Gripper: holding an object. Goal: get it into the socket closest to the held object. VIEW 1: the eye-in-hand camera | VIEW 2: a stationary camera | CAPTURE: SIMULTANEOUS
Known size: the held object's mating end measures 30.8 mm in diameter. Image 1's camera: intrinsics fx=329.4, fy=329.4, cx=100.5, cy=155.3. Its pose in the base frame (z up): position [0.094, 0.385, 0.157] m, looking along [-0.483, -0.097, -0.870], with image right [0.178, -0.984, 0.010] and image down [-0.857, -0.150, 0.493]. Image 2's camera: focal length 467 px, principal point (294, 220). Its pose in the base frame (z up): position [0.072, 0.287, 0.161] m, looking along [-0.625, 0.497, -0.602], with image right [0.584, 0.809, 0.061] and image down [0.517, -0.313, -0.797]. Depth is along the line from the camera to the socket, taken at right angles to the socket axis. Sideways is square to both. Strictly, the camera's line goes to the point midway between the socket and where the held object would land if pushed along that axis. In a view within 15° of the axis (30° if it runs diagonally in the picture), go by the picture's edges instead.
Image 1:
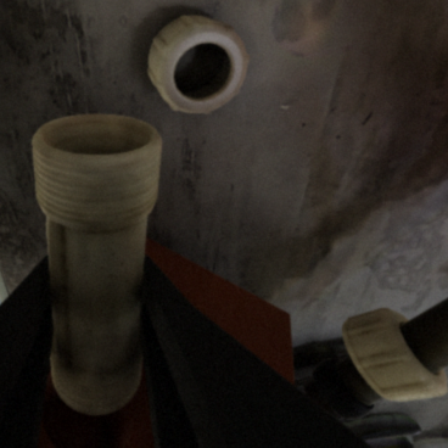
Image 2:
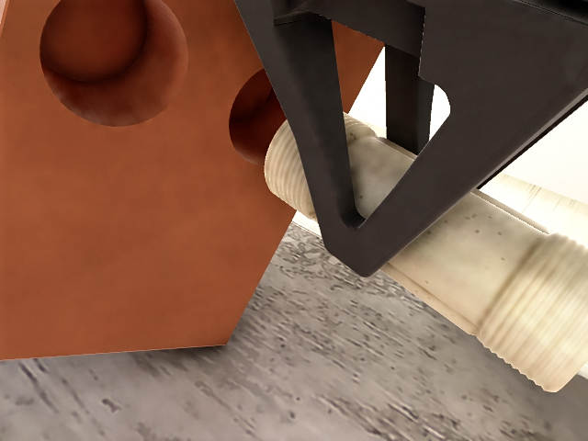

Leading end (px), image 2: (300, 148)
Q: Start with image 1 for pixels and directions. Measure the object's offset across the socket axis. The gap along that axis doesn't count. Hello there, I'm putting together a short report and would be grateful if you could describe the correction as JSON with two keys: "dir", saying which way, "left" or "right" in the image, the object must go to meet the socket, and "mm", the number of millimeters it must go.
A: {"dir": "right", "mm": 2.4}
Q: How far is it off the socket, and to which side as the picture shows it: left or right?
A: 2.4 mm to the left
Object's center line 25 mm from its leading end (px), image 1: (96, 316)
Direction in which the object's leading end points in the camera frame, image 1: [-0.01, 0.91, 0.41]
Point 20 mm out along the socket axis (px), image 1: (103, 371)
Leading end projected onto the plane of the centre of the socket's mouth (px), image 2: (279, 131)
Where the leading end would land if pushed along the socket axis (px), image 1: (88, 386)
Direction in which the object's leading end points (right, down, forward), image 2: [-0.70, -0.53, 0.48]
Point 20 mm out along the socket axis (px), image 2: (314, 144)
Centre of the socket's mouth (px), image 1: (88, 402)
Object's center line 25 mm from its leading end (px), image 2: (365, 190)
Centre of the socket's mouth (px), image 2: (278, 116)
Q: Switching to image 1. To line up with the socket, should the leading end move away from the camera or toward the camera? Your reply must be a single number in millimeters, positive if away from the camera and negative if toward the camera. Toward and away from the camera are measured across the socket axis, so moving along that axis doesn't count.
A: -4.3
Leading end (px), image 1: (96, 367)
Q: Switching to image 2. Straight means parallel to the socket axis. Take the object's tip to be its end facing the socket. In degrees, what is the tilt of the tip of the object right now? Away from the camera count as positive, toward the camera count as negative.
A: -14°
